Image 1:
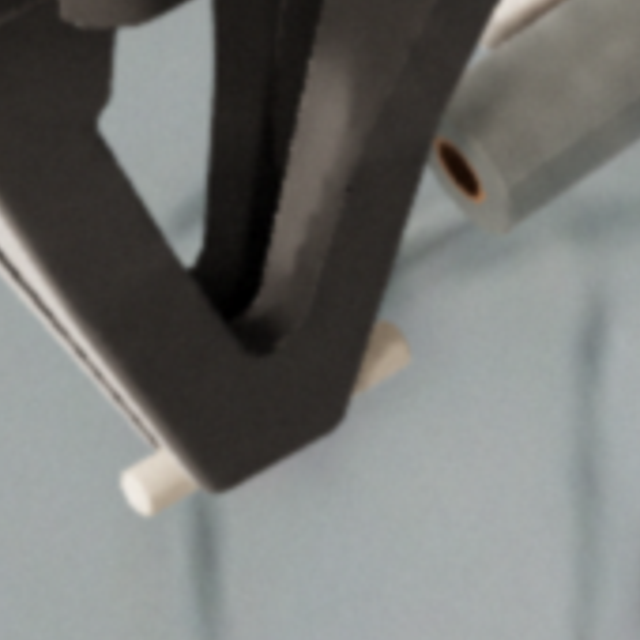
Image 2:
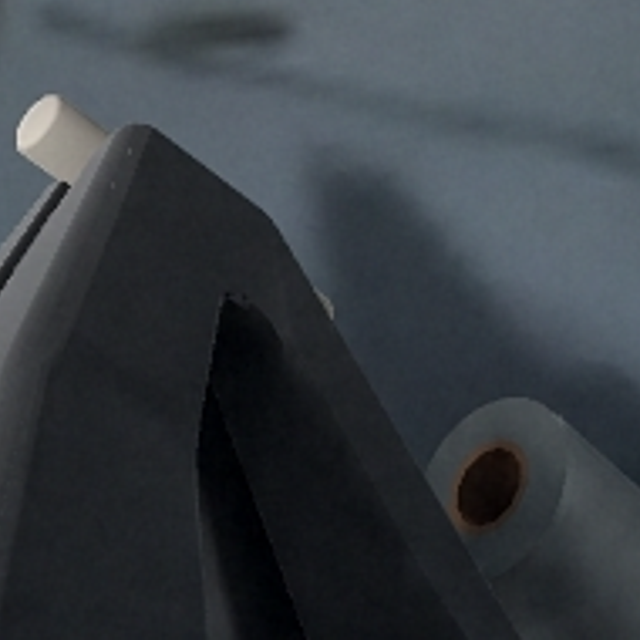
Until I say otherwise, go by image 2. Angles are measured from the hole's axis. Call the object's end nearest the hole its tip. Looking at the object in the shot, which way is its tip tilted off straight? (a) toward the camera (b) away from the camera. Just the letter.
b
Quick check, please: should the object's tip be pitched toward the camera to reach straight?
Yes
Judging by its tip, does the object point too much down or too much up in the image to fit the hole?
up
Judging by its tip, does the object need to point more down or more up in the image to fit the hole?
down
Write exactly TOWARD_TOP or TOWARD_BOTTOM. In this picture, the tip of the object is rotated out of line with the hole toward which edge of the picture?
TOWARD_TOP
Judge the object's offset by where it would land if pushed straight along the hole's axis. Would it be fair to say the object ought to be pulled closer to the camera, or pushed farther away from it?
pulled
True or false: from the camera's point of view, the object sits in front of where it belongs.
False
